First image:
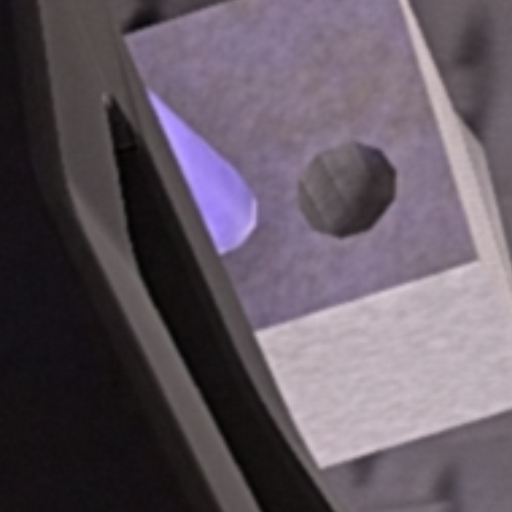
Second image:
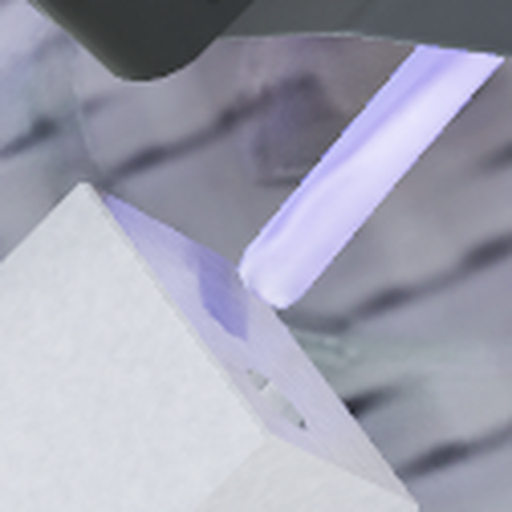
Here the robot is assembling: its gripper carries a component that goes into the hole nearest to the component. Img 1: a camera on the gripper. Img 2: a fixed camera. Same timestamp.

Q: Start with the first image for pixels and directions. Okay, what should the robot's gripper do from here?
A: Swing the component's back end 6° right, pivoting on its leading end. Shift the component 8.6 mm right and 3.7 mm up in the image. Then slide it straight in.
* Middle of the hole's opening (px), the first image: [346, 189]
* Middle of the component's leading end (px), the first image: [223, 220]
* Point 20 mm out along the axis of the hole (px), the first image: [288, 86]
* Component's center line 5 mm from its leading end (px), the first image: [200, 197]
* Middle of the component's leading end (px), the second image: [255, 294]
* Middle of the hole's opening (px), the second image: [276, 398]
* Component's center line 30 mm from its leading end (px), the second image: [464, 59]
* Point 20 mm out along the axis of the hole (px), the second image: [424, 253]
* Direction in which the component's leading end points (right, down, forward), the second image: [-0.65, 0.73, 0.20]
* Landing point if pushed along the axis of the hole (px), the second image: [220, 329]
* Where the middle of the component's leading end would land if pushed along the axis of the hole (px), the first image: [239, 242]
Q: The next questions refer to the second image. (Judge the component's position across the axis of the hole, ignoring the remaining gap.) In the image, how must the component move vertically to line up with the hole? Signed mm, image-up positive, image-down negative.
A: -8.5 mm
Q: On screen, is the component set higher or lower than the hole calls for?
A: higher
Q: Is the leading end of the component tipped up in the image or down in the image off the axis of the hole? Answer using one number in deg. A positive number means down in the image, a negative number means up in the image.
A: 4
